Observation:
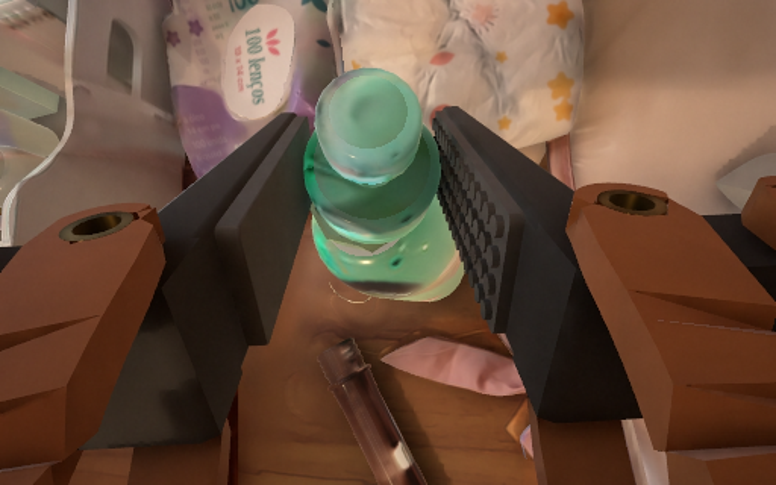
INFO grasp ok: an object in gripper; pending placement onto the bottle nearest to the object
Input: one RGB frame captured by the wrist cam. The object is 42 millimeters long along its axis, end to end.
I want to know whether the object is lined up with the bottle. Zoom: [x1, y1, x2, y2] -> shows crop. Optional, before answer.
[220, 10, 510, 300]
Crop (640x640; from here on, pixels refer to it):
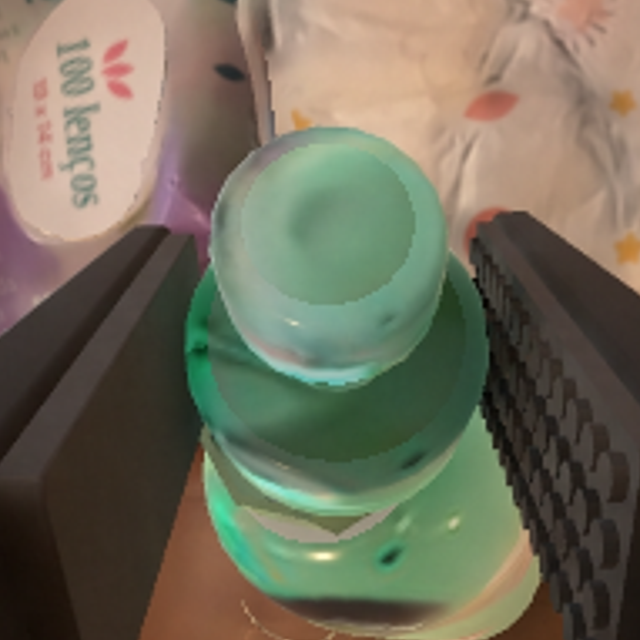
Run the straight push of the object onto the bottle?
No. Swing the object's rear end 14 degrees to the left, pivoting on its leading end. Shift the object 7.6 mm to the left and 2.2 mm toward the bottom of the picture. Then push it straight on.
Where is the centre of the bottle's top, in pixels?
(295, 417)
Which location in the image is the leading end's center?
(340, 387)
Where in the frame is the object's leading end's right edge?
(471, 387)
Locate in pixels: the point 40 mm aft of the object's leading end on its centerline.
(329, 235)
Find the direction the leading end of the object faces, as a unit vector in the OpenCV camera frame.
[-0.01, 0.16, 0.99]
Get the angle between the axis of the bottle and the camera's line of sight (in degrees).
24 degrees
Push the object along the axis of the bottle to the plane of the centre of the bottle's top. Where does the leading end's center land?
(350, 398)
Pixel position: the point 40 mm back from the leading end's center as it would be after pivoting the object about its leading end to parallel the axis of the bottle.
(209, 241)
